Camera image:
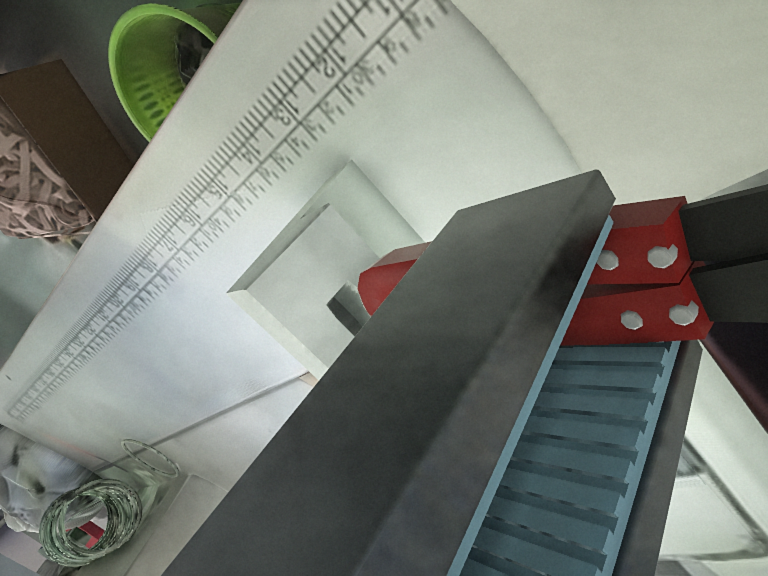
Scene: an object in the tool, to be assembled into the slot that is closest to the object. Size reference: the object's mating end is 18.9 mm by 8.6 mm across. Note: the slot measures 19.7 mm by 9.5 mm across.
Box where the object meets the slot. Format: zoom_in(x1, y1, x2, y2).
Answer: zoom_in(270, 100, 670, 500)
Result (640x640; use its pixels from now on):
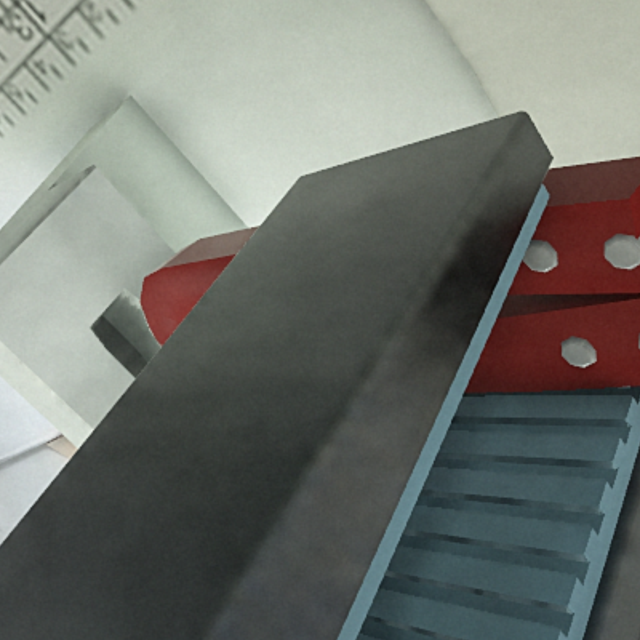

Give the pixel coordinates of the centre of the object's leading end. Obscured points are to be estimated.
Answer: (170, 318)

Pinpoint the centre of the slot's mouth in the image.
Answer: (150, 351)

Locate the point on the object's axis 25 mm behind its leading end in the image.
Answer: (295, 306)

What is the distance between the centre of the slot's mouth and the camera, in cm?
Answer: 12.9 cm

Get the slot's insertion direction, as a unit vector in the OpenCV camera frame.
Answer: [-0.43, 0.04, 0.90]

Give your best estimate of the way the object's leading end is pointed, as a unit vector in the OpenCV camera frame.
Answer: [-0.60, 0.07, 0.80]

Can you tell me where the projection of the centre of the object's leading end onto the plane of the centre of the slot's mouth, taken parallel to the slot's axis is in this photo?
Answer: (138, 320)

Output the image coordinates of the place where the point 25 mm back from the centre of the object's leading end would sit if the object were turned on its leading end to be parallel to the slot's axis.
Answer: (262, 313)

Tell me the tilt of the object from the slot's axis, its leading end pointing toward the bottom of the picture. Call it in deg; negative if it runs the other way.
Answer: 1.9

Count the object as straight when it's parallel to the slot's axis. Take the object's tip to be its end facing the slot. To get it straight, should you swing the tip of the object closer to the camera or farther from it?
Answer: farther

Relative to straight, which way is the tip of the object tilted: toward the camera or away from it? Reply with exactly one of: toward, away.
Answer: toward

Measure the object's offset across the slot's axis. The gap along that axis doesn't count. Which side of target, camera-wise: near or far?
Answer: Near.

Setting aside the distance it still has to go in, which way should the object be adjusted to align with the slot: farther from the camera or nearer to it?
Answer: Farther

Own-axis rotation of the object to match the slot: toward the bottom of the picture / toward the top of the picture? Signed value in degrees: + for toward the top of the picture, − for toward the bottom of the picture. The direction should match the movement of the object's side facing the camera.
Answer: -12.9

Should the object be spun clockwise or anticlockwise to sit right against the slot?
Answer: anticlockwise

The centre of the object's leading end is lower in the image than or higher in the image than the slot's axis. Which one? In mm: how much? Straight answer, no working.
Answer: 5 mm higher

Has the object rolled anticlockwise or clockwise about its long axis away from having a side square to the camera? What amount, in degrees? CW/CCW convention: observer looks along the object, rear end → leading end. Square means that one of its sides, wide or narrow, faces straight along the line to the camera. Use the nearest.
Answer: 28.4 degrees anticlockwise
